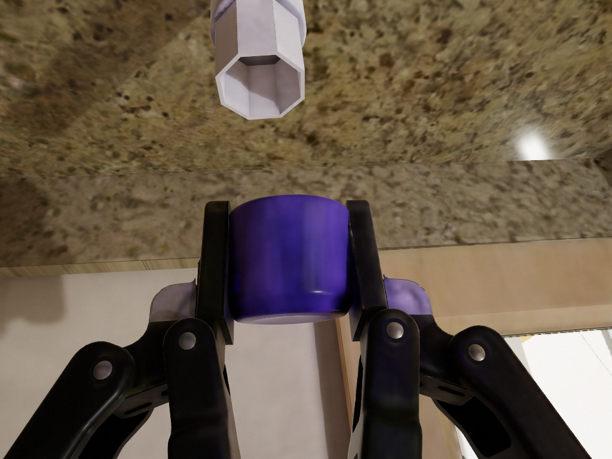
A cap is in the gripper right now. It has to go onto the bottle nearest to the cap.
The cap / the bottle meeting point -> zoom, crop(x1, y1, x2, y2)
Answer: crop(100, 0, 480, 380)
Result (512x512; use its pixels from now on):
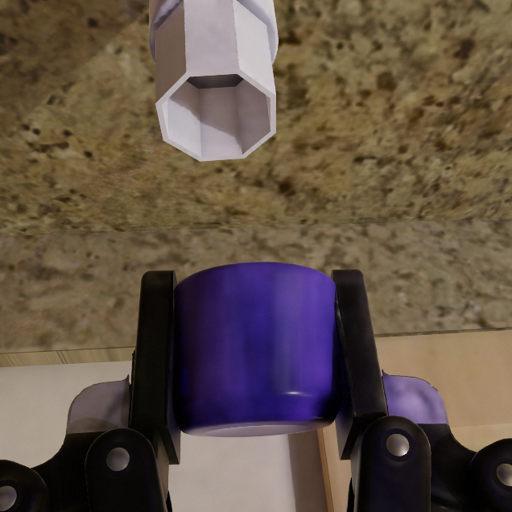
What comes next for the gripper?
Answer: Swing the cap's back end 2° right and 13° to the near side, pivoting on its leading end. Move the cap 0.005 m left and 0.006 m to the near side. Then guide it straight on.
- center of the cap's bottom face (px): (254,288)
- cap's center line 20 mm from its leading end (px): (258,376)
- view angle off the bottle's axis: 43°
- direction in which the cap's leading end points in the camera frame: [-0.05, -0.96, 0.28]
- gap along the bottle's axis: 0.047 m
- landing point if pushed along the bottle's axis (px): (240,136)
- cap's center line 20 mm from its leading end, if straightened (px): (262,370)
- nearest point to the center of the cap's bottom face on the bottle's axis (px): (228,274)
